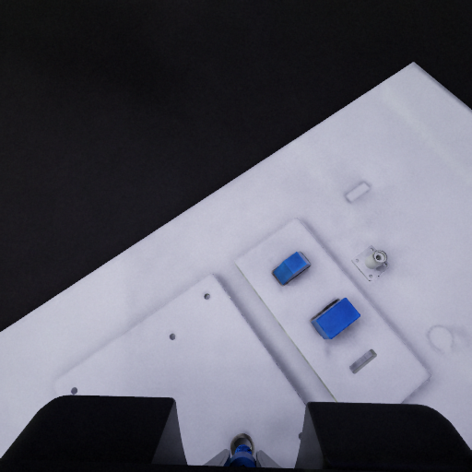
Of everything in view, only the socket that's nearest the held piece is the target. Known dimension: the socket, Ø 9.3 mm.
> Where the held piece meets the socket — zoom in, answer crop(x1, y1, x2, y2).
crop(190, 372, 290, 472)
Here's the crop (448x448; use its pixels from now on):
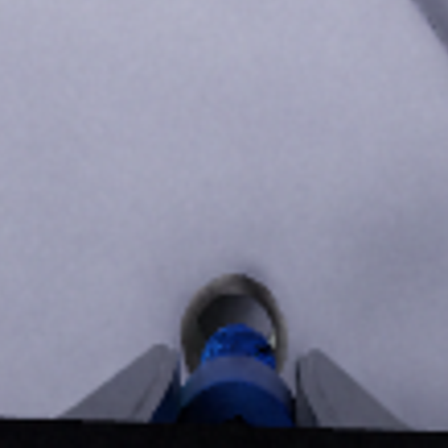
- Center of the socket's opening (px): (234, 338)
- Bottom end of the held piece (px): (238, 367)
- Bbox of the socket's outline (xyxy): [194, 292, 273, 385]
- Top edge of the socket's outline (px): (233, 291)
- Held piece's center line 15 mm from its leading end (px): (235, 414)
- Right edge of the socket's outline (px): (274, 339)
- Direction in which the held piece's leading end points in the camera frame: [0.04, 0.33, 0.94]
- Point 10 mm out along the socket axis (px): (231, 365)
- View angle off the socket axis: 15°
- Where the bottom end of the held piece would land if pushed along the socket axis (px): (241, 322)
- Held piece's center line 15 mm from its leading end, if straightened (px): (234, 416)
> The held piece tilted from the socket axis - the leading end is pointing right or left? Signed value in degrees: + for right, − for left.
0
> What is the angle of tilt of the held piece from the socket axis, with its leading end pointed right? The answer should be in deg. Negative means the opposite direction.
0
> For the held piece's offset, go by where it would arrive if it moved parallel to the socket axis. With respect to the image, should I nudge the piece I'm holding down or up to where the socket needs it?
down
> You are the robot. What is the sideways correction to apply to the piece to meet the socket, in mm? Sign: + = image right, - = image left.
-0.9 mm
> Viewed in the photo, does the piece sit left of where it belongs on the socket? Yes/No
No
